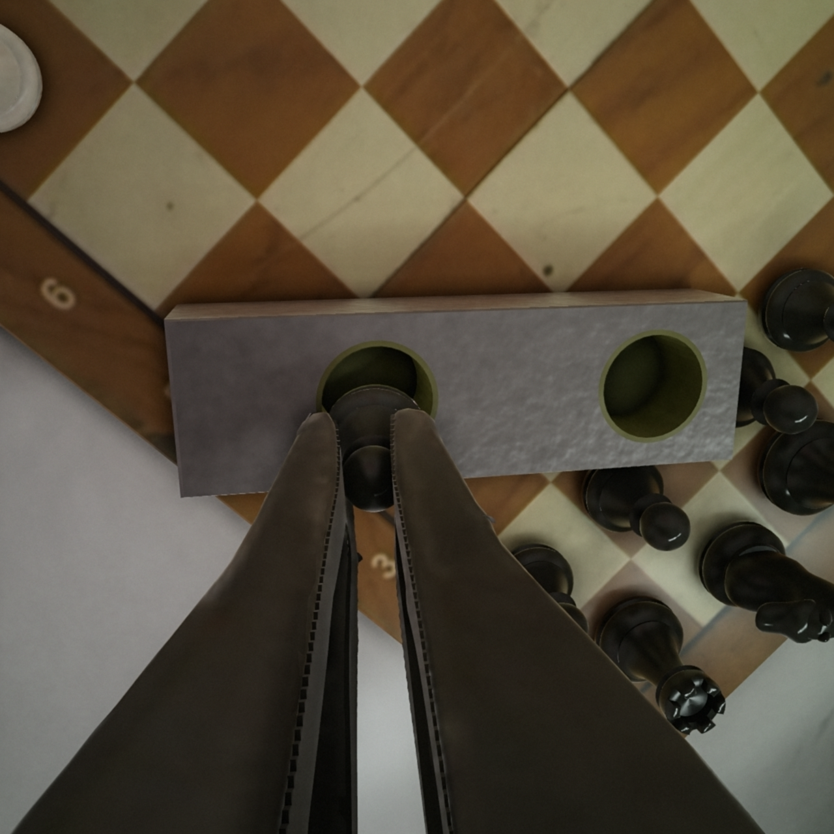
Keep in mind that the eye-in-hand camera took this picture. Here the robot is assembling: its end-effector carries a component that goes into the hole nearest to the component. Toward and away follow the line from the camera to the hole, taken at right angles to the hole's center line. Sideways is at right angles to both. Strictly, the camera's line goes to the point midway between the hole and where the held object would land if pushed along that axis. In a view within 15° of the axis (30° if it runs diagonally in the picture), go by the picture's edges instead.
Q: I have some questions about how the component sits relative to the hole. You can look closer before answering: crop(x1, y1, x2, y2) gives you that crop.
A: crop(250, 270, 530, 550)
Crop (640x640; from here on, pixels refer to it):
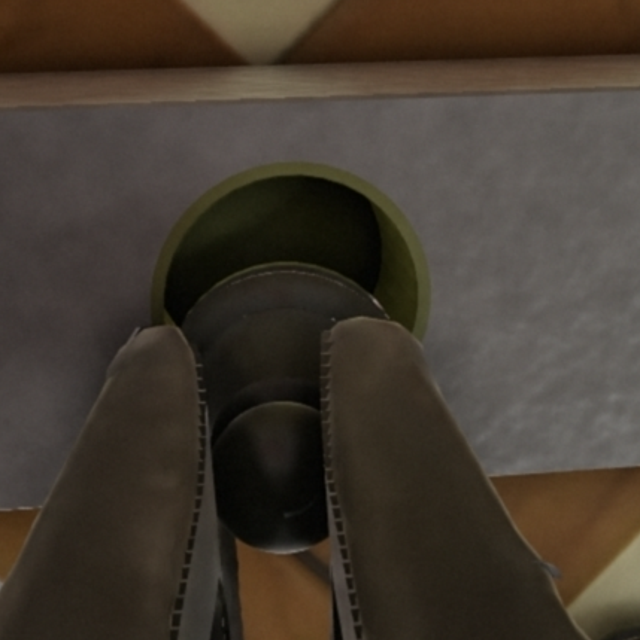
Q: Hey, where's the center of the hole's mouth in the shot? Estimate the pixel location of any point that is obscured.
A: (292, 301)
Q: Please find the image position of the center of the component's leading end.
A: (287, 374)
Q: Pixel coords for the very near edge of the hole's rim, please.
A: (236, 188)
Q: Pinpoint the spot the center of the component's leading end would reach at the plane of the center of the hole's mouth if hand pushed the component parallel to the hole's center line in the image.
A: (278, 354)
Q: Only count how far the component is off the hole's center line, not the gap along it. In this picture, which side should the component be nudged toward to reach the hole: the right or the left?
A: It should be nudged toward the right.
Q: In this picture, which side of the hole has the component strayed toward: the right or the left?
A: It has strayed toward the left.
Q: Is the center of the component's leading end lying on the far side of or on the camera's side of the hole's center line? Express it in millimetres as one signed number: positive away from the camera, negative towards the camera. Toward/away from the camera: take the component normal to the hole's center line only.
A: 3.0
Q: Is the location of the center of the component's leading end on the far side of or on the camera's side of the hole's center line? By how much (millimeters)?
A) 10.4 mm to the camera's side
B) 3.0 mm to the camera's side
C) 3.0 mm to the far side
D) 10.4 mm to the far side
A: C
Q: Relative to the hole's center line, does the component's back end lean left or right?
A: left
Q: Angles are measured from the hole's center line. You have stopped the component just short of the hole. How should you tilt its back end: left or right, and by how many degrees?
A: Right, 8°
